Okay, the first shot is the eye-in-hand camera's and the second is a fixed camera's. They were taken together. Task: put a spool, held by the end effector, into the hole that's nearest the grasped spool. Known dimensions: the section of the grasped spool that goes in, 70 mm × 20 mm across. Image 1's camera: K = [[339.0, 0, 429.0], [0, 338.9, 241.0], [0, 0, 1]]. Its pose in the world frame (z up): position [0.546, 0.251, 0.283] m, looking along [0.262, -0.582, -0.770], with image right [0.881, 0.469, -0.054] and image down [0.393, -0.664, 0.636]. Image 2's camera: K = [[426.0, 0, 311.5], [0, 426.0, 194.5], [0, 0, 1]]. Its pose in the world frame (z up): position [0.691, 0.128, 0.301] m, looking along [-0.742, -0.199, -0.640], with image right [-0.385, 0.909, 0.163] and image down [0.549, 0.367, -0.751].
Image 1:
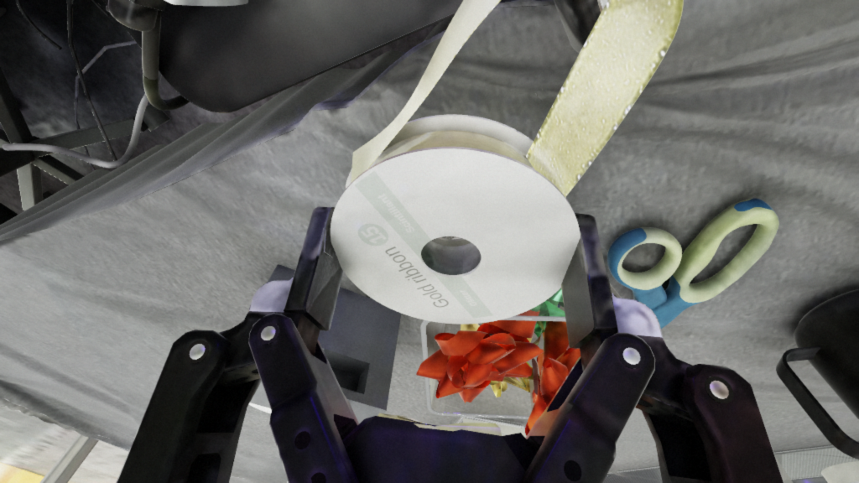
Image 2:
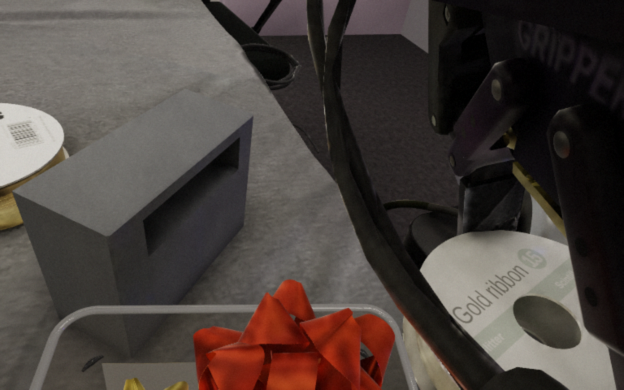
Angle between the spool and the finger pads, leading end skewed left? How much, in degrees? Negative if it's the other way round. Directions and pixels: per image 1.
19

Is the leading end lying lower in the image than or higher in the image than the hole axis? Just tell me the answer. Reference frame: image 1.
lower

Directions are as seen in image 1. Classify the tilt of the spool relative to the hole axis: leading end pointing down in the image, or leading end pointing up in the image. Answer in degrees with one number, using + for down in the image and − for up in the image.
-4

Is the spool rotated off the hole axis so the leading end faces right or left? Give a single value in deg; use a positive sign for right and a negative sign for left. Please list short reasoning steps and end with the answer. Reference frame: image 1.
Leading end at [419, 299]
50 mm back along its center line: [459, 219]
If it were straight, that would be at [482, 221]
The difference has a component of 24.9 px left
At about 2.63 px/mm, that's 24.9 / 2.63 = 9.5 mm
Its tail end leans asin(9.5 / 50) = 11° that way, so its leading end points right
Final answer: 11
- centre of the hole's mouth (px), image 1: [314, 361]
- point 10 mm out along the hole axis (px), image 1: [319, 354]
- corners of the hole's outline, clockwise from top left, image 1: [264, 329], [370, 363], [364, 394], [248, 359]
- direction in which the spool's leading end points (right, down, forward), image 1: [-0.29, 0.67, 0.69]
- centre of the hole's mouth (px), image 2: [198, 190]
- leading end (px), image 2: [408, 309]
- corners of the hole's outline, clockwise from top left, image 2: [142, 220], [240, 135], [238, 169], [147, 258]
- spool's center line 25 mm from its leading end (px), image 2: [483, 325]
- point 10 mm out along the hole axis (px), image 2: [218, 198]
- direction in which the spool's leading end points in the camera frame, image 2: [-0.97, -0.19, 0.11]
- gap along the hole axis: 100.0 mm
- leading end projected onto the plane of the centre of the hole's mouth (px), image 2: [162, 200]
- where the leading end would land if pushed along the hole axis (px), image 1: [346, 391]

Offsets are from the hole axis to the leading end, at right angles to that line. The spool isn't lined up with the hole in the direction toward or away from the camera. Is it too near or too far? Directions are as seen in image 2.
Too near

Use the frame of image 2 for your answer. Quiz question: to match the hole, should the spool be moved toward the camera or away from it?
Away from it
